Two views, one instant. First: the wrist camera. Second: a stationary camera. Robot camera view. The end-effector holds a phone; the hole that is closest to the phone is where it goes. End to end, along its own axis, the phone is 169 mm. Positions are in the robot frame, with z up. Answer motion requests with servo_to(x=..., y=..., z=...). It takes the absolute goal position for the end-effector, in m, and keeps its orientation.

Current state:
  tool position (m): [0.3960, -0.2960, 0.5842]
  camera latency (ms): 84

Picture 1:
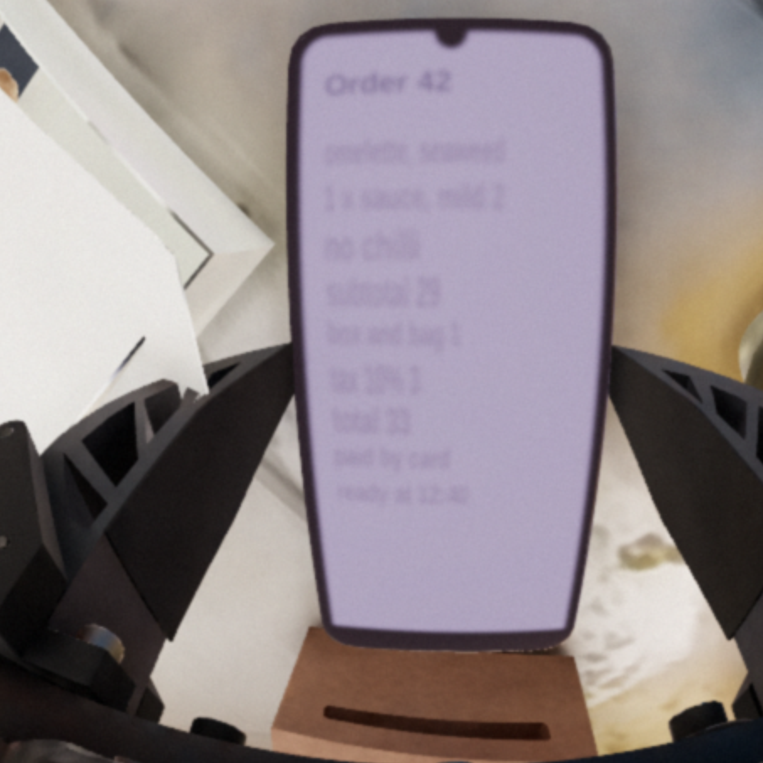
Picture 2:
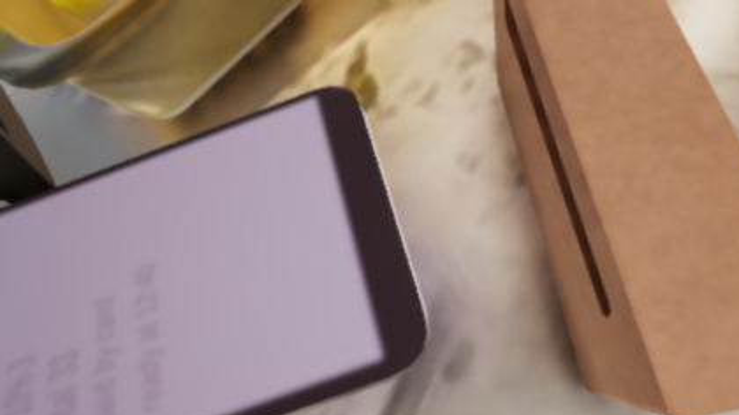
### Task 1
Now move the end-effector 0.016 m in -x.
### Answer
servo_to(x=0.3800, y=-0.2960, z=0.5842)
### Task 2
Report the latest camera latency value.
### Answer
84 ms
